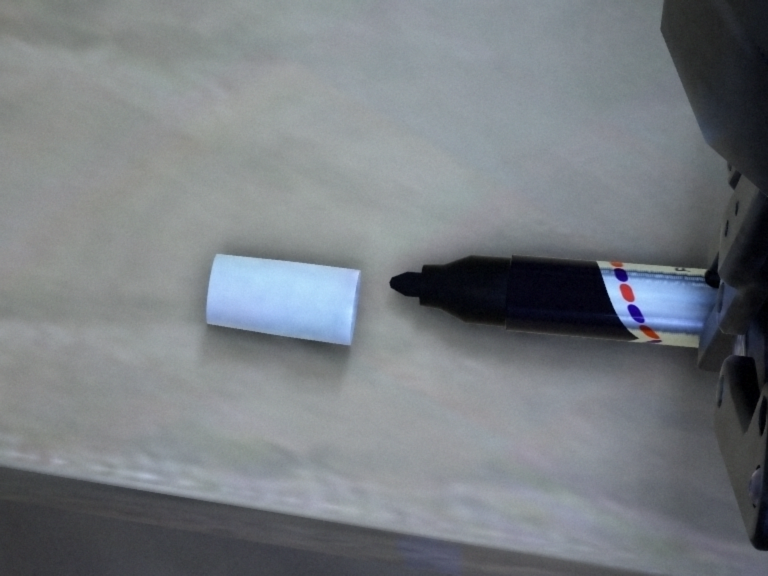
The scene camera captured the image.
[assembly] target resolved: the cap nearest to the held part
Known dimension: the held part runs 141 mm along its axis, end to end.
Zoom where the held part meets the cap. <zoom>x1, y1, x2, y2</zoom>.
<zoom>340, 130, 560, 350</zoom>
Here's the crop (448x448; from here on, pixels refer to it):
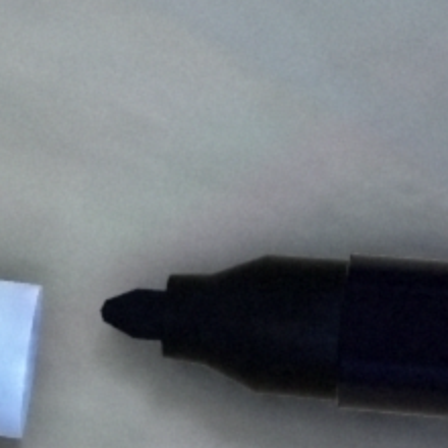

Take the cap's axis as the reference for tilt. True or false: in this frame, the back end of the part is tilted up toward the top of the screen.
True

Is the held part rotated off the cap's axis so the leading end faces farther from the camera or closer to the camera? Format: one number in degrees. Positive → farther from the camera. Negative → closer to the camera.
5

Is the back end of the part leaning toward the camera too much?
Yes

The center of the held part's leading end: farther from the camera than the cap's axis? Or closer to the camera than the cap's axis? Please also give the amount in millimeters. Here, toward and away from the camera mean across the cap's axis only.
Can't tell exactly from this view: somewhere between 0.0 mm and 15.0 mm farther. A closer look or another angle would help.

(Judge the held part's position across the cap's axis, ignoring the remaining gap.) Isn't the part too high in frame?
Yes

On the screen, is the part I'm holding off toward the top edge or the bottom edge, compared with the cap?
top
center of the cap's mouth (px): (30, 362)
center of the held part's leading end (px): (100, 310)
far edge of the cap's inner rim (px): (34, 362)
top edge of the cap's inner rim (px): (40, 287)
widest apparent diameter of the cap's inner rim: 150 px
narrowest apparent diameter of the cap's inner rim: 8 px
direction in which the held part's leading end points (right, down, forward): [-0.99, -0.08, 0.12]
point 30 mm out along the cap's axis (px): (350, 404)
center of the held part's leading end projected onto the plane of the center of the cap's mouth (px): (42, 302)
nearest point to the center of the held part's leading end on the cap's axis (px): (89, 369)
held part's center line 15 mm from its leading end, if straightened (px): (257, 331)
